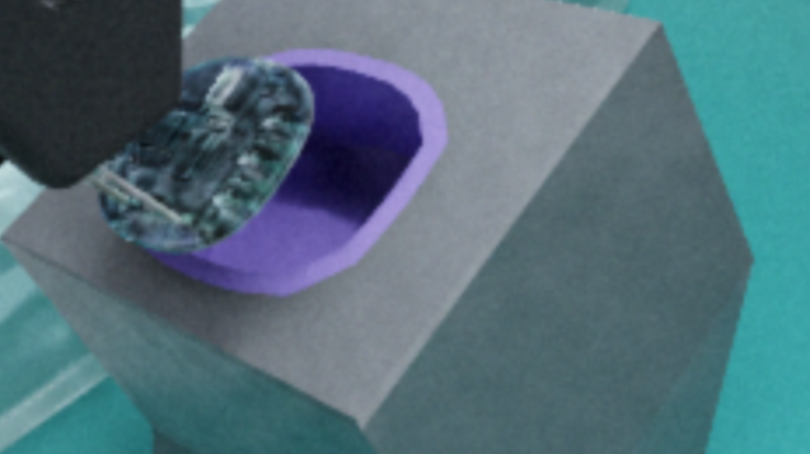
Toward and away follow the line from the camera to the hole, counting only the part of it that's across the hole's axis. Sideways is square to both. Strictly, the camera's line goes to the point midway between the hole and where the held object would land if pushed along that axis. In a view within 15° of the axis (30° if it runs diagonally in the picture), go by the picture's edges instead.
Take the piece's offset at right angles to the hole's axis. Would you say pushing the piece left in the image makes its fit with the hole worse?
Yes
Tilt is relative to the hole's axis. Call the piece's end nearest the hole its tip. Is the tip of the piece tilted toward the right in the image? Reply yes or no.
yes
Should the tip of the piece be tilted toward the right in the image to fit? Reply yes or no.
no
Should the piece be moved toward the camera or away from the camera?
away from the camera
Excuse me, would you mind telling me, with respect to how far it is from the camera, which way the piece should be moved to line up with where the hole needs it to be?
Farther from the camera
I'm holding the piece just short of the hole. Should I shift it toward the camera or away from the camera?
I should shift it away from the camera.
